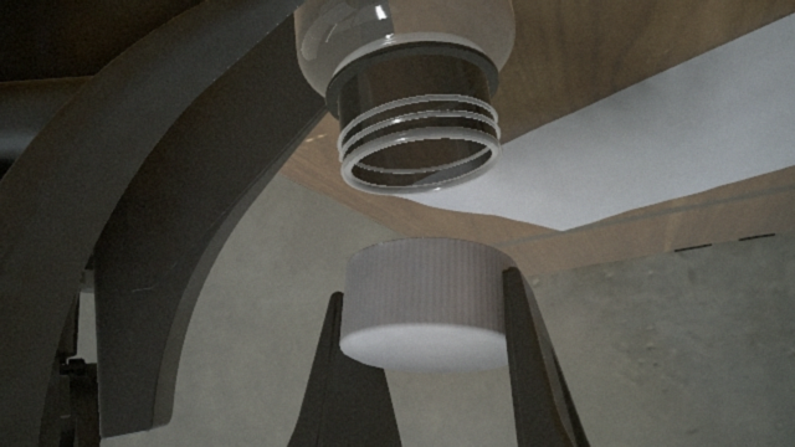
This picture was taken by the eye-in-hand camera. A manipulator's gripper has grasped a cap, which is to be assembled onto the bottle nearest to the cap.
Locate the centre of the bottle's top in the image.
(422, 170)
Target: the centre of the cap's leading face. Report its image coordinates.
(427, 270)
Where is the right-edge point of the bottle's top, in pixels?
(503, 159)
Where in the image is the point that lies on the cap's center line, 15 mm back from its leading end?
(426, 338)
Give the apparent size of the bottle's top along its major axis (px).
163 px
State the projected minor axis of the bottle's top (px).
59 px
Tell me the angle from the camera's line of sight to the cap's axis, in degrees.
68 degrees
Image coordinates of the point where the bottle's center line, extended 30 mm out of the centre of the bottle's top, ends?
(440, 318)
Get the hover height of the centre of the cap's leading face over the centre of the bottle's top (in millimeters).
18.2 mm
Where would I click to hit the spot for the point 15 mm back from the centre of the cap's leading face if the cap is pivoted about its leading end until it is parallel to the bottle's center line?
(435, 340)
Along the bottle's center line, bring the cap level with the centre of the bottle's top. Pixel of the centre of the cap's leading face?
(417, 191)
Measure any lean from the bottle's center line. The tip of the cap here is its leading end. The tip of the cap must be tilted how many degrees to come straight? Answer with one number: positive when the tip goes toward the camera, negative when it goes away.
+12°
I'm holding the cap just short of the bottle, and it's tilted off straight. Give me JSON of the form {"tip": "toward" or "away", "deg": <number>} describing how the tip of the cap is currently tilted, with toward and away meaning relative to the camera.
{"tip": "away", "deg": 12}
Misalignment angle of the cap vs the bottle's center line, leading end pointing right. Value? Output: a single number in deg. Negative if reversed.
7
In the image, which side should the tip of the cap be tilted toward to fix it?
Left
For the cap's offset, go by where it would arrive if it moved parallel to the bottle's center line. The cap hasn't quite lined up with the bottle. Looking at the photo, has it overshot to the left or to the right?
It has overshot to the left.
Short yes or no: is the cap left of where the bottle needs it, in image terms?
Yes
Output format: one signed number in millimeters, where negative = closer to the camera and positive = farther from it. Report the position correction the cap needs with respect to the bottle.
-12.8
